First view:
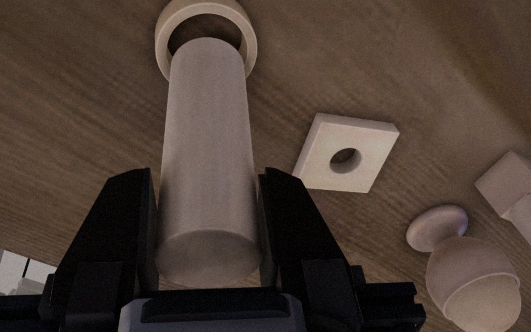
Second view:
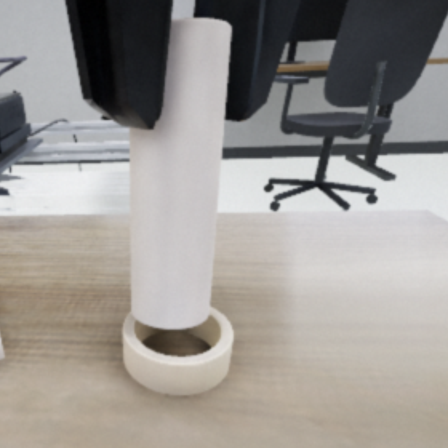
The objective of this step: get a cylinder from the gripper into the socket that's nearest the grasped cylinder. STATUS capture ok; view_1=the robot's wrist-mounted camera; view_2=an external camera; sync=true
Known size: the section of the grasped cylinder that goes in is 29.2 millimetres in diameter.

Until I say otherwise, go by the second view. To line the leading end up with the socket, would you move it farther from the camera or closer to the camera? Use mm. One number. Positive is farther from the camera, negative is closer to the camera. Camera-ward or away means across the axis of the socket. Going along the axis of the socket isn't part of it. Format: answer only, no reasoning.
-4
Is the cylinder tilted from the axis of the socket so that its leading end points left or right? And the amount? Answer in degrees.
0°
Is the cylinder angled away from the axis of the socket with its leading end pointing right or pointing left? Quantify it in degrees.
0°
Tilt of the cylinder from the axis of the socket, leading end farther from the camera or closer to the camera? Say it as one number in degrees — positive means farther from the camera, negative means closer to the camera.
-8
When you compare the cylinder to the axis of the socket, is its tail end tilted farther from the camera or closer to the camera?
Farther
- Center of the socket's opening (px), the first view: (207, 53)
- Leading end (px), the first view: (207, 69)
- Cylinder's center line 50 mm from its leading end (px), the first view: (208, 156)
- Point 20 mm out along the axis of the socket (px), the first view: (213, 78)
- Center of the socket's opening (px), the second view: (176, 326)
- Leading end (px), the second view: (169, 310)
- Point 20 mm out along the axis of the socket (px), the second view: (179, 280)
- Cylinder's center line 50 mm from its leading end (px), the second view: (174, 174)
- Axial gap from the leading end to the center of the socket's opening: 4 mm
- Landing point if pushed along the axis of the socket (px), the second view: (169, 319)
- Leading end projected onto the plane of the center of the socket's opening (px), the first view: (206, 64)
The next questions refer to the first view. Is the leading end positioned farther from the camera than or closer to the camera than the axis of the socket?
Farther
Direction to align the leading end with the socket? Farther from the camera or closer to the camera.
Closer
